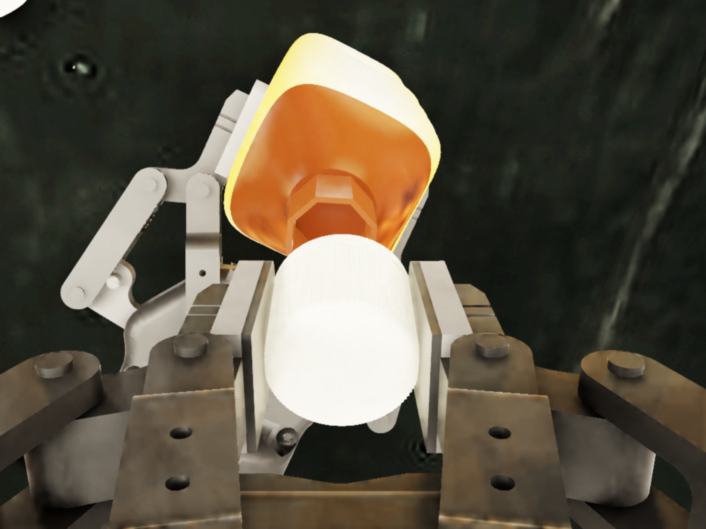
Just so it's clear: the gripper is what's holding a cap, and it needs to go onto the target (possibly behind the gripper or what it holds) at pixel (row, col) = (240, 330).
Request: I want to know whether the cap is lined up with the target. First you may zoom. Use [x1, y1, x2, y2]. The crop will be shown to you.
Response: [180, 120, 450, 390]
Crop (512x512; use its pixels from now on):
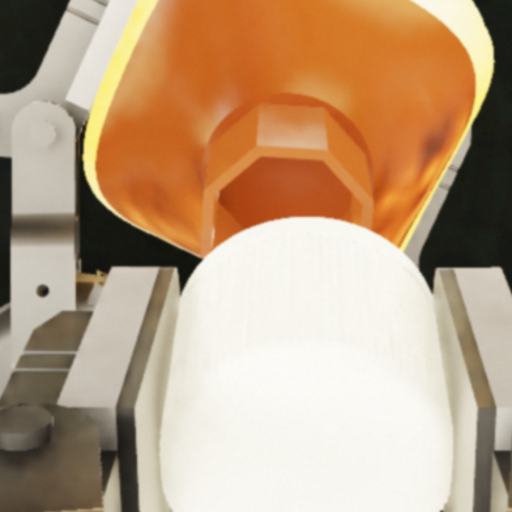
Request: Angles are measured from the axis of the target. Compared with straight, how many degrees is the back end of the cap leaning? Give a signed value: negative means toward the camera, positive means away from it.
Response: +9°
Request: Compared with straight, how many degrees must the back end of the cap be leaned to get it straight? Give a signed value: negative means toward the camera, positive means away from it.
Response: -9°
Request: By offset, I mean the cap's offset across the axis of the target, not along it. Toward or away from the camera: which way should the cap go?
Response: Toward the camera
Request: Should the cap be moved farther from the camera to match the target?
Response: No
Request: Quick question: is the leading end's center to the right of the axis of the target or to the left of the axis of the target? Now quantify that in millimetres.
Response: right, 2 mm
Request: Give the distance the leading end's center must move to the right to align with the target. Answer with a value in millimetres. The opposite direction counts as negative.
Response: -2
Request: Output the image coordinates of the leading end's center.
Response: (306, 331)
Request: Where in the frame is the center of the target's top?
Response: (286, 229)
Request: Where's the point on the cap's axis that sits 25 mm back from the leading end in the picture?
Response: (307, 470)
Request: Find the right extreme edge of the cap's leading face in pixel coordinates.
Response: (437, 331)
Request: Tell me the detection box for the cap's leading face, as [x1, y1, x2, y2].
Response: [176, 216, 437, 437]
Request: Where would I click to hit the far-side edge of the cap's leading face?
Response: (307, 438)
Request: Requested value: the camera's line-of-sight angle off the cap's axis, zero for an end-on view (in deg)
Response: 32°
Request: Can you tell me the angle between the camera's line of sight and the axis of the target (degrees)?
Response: 19°
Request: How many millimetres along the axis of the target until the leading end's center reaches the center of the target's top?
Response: 28 mm
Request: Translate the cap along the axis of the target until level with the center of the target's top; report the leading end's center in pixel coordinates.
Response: (304, 245)
